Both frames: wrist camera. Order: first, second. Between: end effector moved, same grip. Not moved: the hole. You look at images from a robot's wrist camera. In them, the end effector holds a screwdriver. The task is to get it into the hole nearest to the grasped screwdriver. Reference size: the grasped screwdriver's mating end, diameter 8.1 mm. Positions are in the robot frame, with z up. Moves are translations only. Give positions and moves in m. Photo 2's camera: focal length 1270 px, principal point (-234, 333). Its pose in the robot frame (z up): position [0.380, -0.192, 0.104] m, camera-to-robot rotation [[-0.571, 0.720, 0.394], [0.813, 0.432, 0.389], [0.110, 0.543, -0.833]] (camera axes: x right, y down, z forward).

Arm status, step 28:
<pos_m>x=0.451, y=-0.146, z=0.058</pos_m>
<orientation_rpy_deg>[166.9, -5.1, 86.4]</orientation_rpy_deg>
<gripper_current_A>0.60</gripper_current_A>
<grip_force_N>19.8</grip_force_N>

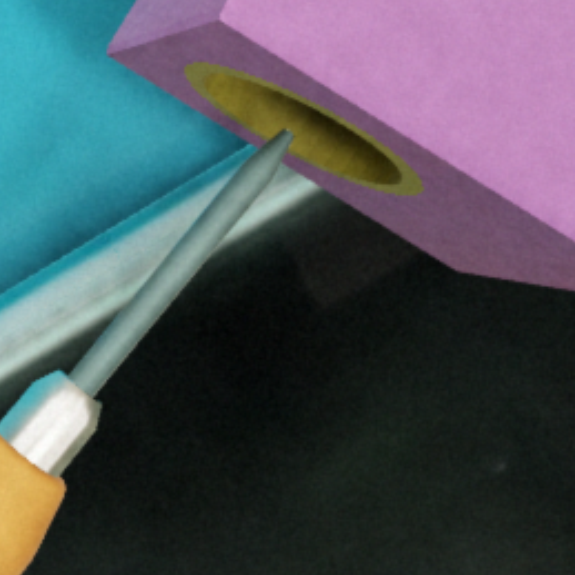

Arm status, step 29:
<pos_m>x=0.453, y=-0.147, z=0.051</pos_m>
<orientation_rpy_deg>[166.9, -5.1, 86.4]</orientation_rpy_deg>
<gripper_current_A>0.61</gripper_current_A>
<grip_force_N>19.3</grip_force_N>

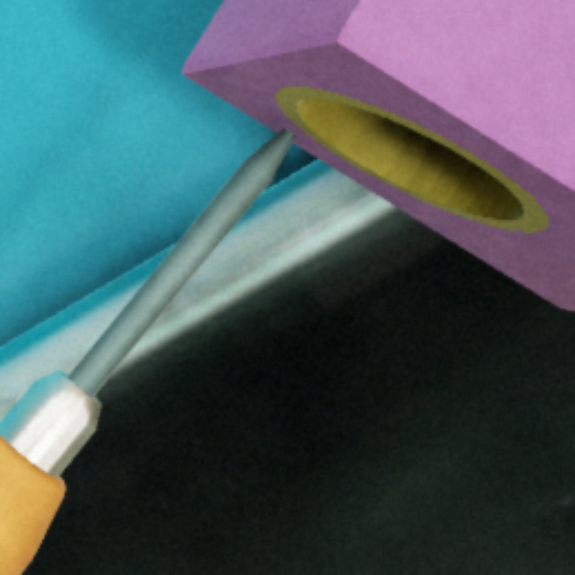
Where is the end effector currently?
x=0.453, y=-0.147, z=0.051
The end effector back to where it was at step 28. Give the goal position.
x=0.451, y=-0.146, z=0.058
